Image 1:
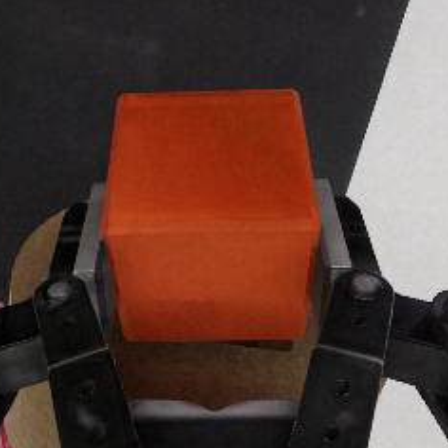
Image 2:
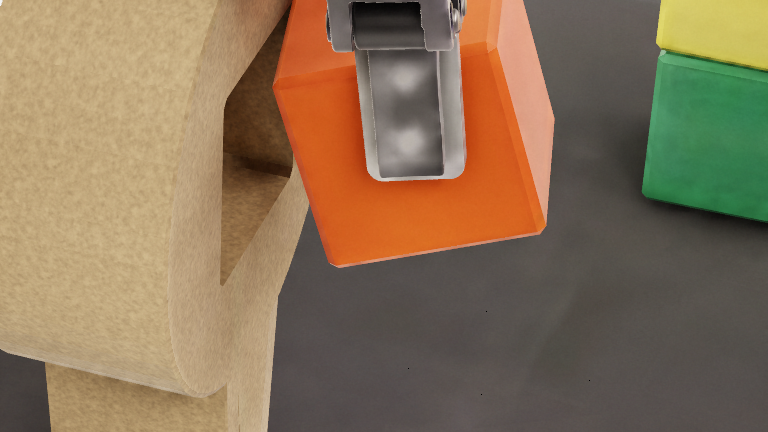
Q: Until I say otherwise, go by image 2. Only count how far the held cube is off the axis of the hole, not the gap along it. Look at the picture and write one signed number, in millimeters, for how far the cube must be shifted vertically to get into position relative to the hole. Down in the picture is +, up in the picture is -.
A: +6.4 mm

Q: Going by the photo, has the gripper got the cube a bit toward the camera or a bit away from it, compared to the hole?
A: A bit toward the camera, 3.9 mm.

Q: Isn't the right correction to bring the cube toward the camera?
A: No

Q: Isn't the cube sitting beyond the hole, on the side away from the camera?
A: No

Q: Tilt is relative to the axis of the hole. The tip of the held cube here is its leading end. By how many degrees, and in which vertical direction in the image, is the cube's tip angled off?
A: 22° down

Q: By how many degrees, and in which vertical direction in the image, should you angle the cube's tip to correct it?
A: 22° up

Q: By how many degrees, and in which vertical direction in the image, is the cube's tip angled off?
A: 22° down
